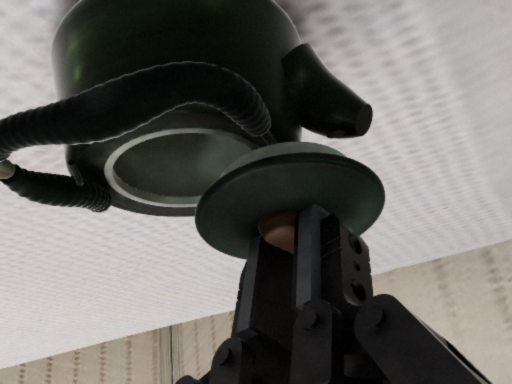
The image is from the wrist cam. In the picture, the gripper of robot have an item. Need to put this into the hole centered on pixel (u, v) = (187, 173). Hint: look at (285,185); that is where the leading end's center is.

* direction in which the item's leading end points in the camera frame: [-0.10, -0.82, 0.56]
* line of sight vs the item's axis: 55°
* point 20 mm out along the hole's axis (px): (190,223)
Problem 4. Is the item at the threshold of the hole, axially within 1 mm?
no
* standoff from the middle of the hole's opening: 1.50 cm
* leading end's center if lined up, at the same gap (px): (189,210)
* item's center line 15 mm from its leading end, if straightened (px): (291,226)
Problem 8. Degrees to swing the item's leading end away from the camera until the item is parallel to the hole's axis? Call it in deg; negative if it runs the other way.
-8
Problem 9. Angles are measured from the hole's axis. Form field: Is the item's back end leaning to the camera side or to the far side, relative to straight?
The back end leans 8° to the camera side.
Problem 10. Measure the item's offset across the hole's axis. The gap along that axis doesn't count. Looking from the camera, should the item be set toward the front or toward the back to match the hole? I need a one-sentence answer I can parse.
It should be set toward the back.
